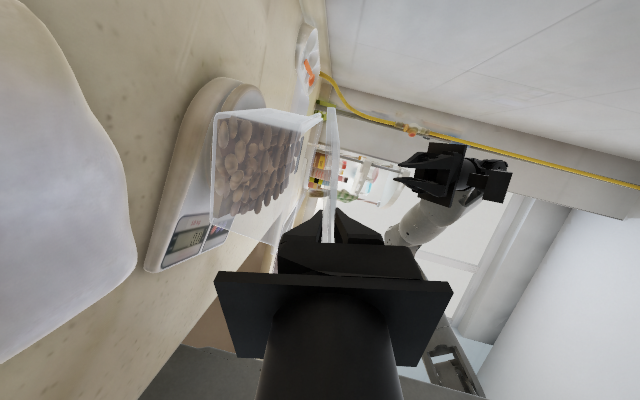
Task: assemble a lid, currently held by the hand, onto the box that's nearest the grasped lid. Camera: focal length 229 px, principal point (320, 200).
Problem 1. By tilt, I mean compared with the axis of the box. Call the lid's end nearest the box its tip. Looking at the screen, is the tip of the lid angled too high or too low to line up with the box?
Too low
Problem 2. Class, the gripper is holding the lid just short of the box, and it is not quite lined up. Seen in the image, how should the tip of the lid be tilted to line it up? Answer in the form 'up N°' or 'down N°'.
up 13°
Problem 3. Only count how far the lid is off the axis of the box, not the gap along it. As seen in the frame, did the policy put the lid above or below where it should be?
Above
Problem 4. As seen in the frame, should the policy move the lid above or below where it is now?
Below
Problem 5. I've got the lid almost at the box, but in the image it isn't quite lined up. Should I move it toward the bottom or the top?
bottom
